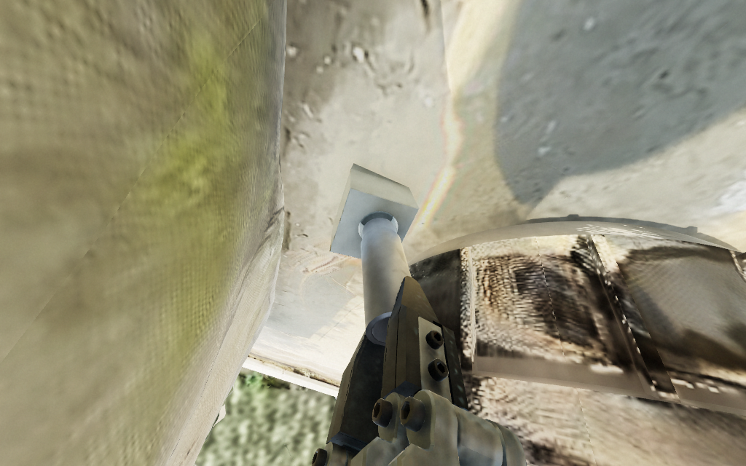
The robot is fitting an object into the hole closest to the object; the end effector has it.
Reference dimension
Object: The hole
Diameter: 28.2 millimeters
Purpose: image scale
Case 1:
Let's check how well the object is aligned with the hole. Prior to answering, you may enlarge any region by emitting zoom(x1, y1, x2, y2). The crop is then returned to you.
zoom(290, 150, 450, 310)
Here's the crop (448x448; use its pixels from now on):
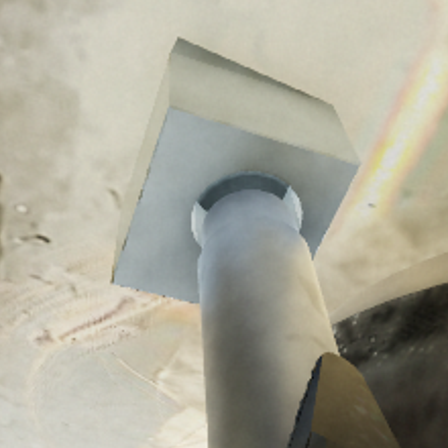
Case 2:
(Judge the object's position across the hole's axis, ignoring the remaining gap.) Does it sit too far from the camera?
Yes.
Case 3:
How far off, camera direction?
2.1 mm too far from the camera.
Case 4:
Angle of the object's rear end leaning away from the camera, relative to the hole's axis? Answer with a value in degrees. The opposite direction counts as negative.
1
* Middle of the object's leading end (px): (248, 229)
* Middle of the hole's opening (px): (246, 220)
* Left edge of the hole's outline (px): (191, 229)
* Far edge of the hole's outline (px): (254, 265)
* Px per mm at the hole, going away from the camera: 3.3
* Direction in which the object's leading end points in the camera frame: [-0.07, -0.56, 0.82]
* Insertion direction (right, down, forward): [-0.07, -0.55, 0.84]
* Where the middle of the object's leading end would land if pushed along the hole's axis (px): (248, 227)
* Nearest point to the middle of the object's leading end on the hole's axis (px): (247, 223)
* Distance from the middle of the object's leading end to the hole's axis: 2.1 mm
